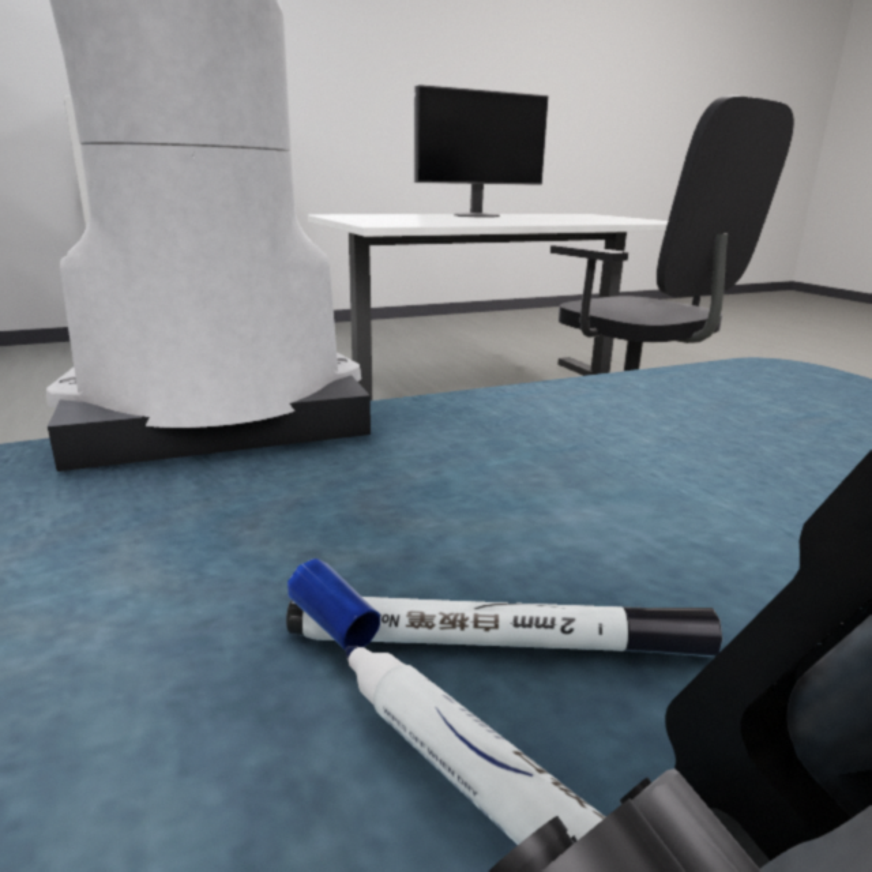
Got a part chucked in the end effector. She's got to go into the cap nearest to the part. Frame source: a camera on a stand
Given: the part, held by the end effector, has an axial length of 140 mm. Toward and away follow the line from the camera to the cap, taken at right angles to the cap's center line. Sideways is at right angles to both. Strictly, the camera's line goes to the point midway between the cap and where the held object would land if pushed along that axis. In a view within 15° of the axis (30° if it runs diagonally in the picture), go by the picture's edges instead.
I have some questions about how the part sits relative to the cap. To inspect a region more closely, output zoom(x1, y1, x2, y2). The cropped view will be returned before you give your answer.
zoom(280, 560, 440, 720)
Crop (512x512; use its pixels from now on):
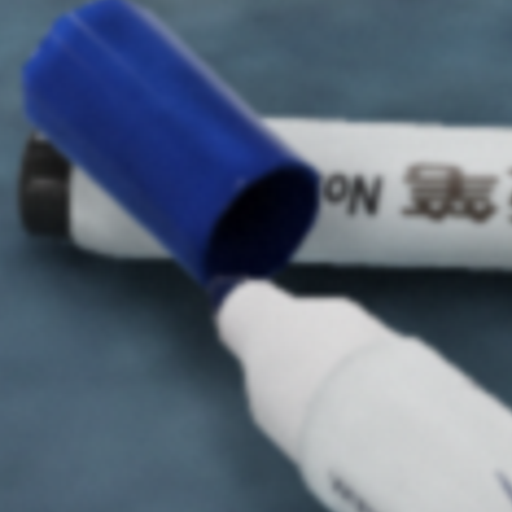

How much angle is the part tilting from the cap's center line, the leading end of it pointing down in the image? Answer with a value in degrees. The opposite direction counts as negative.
3.0

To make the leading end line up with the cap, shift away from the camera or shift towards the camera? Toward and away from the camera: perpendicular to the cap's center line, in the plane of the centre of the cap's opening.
Away

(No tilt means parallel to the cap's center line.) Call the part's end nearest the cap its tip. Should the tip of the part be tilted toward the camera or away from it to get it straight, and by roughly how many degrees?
Toward the camera, 15.2°

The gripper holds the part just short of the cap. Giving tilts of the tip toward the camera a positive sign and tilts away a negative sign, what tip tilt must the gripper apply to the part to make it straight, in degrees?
+15.2°

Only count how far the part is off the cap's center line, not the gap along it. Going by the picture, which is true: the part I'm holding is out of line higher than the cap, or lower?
lower

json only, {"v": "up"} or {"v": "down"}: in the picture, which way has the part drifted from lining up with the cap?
{"v": "down"}

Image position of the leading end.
(215, 285)

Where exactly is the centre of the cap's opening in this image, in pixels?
(262, 228)

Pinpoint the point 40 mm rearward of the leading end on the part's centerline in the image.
(469, 503)

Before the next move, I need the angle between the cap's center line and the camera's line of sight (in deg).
55.6°

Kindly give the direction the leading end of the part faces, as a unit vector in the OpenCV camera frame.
[-0.60, -0.17, 0.78]

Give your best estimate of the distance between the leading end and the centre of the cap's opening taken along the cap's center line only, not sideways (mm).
2.4 mm

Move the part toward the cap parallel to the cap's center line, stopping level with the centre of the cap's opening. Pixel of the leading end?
(200, 270)
